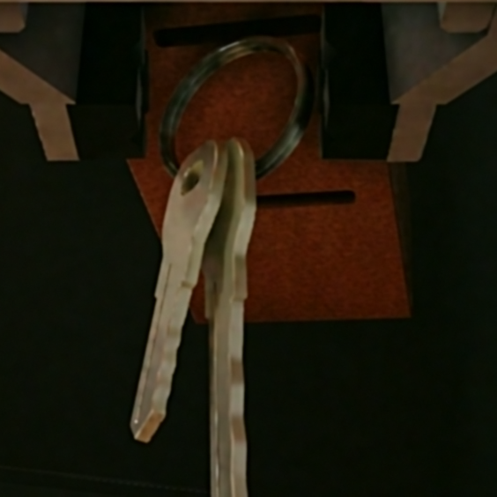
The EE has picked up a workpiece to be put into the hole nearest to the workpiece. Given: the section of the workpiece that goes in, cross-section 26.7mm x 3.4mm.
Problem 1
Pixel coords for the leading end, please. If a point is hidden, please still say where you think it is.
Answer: (238, 43)
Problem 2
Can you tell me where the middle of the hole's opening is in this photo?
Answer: (236, 31)
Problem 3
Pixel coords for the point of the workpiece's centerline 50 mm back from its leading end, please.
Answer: (221, 344)
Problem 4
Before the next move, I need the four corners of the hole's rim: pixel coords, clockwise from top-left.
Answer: (151, 30), (320, 13), (323, 32), (157, 48)
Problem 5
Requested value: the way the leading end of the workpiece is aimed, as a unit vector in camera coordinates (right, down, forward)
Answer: [0.06, -0.85, 0.52]
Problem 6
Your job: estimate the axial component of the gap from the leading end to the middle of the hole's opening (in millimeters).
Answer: 2.7 mm
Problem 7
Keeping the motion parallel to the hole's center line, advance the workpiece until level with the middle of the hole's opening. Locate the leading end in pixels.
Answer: (240, 32)
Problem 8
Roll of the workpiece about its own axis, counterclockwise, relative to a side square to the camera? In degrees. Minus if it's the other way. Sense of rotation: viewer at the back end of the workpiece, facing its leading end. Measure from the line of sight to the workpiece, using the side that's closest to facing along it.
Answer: 35
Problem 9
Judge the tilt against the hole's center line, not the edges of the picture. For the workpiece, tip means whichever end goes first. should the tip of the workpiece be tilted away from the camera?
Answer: yes
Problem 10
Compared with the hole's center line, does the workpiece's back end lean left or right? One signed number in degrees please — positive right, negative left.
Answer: 4
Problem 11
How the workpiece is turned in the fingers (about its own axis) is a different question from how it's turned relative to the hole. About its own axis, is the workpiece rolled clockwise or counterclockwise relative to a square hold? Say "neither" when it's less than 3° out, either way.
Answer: counterclockwise
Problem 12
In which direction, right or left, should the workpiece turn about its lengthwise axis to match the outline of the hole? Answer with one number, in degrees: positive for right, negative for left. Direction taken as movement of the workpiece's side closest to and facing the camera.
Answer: 21
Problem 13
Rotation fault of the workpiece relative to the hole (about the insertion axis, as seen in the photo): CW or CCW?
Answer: CCW
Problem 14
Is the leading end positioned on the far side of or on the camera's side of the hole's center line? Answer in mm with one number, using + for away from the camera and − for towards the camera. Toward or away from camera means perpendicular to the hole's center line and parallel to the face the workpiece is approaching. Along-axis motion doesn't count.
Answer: 0.0
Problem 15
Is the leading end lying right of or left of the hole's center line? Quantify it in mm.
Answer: right, 0.5 mm
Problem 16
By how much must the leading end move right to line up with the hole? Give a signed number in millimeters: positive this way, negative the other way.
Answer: -0.5
